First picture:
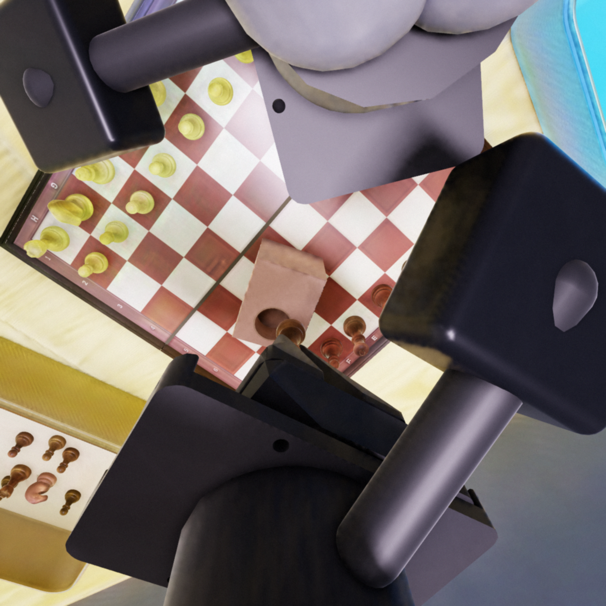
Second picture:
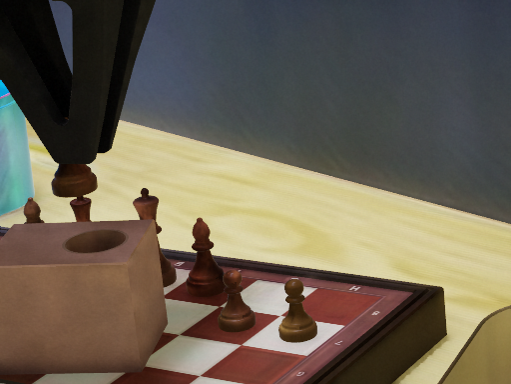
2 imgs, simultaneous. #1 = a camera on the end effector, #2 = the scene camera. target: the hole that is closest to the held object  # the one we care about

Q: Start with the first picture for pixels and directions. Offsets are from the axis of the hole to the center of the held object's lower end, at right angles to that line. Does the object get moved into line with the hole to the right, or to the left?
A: left

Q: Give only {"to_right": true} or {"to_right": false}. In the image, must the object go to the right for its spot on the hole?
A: {"to_right": false}

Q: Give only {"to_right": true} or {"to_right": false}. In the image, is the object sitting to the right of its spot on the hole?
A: {"to_right": true}

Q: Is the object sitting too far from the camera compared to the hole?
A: No

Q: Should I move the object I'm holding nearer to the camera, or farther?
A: I should move it farther.
